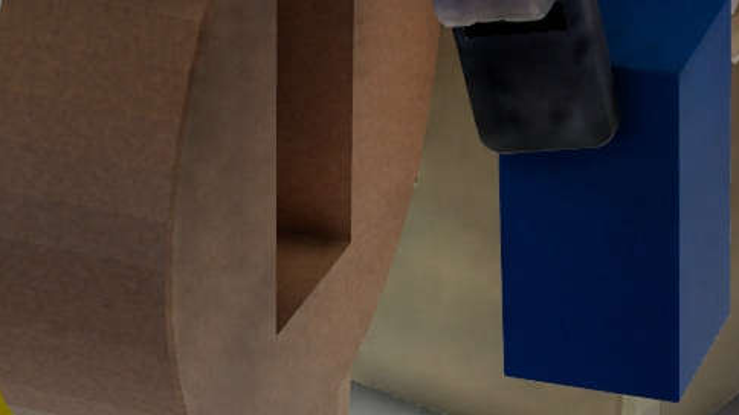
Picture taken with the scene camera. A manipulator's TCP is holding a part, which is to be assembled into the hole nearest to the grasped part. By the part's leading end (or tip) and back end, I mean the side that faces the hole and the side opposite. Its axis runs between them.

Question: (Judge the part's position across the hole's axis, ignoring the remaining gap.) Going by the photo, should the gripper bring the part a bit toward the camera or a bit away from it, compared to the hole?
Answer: A bit away from the camera, 1.2 mm.
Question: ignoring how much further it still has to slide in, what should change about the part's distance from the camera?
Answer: make it farther
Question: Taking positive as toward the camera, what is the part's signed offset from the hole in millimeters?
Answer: +1.2 mm
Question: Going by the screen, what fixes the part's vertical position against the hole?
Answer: Bring it higher
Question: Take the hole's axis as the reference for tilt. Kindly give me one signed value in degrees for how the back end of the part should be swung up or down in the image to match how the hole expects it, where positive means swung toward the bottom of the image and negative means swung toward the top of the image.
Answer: +3°
